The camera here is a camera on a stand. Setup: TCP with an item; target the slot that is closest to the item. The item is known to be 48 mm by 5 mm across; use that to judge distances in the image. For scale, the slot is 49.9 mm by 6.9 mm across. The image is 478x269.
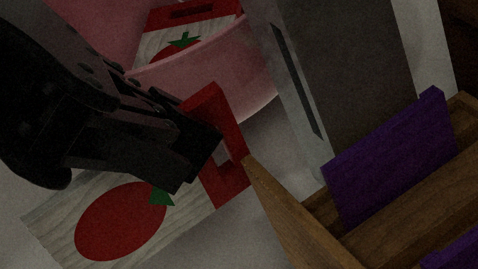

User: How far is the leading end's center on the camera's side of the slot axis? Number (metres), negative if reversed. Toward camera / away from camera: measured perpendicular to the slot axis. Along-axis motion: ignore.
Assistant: 0.0045
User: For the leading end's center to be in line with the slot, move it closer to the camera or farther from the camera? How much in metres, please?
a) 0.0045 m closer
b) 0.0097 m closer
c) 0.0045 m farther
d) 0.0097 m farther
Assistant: c
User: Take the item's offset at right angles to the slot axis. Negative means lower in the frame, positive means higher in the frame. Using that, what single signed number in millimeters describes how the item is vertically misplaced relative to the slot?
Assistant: -2.0 mm
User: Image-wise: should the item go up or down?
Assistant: Up
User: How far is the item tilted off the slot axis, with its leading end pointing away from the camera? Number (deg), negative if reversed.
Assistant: -1
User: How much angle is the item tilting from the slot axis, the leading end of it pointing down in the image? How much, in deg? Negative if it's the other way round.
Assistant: -1
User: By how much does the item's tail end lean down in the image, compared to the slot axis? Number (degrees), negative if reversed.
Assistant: 1
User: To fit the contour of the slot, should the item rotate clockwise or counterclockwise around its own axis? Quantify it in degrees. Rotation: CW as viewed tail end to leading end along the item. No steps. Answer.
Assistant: Counterclockwise, 10°
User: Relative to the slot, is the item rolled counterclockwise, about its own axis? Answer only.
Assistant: No
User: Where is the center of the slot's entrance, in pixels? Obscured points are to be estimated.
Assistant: (298, 84)
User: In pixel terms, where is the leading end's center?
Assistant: (239, 131)
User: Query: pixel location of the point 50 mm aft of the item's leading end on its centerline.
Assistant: (110, 222)
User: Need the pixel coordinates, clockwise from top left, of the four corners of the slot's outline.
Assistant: (269, 21), (280, 29), (324, 141), (313, 132)
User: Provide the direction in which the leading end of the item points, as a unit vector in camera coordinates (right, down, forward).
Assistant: [0.81, -0.57, 0.12]
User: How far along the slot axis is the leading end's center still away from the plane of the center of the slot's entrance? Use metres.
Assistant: 0.0260 m
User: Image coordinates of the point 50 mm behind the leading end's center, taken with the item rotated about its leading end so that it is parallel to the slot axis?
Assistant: (108, 220)
